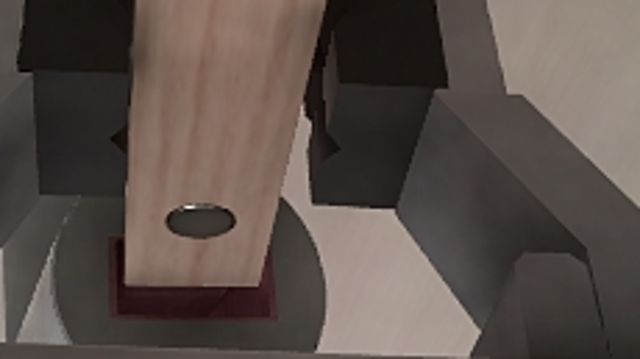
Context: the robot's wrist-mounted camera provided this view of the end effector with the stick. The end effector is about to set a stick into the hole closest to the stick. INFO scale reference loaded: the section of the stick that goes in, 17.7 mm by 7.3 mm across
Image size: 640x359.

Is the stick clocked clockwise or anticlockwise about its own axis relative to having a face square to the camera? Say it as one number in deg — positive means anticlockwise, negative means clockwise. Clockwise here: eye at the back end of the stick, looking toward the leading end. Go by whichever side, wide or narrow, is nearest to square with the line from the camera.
7
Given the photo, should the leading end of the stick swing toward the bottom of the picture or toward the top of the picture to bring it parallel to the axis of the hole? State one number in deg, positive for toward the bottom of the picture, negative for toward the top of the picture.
-6
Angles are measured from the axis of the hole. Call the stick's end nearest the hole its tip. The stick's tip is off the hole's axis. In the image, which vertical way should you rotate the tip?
Up
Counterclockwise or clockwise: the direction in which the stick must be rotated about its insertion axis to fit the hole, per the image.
counterclockwise
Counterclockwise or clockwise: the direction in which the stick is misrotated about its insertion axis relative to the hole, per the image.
clockwise
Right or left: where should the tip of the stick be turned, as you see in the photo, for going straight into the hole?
left
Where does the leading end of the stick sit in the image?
[191, 262]
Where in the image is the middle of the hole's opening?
[192, 279]
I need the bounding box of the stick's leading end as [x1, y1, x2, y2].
[123, 236, 258, 287]
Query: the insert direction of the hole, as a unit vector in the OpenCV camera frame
[-0.24, 0.45, 0.86]
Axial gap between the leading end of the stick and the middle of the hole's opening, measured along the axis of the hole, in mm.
6 mm
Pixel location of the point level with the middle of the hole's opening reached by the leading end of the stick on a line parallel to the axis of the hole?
[181, 277]
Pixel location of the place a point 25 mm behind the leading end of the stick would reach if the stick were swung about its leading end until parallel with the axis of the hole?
[242, 184]
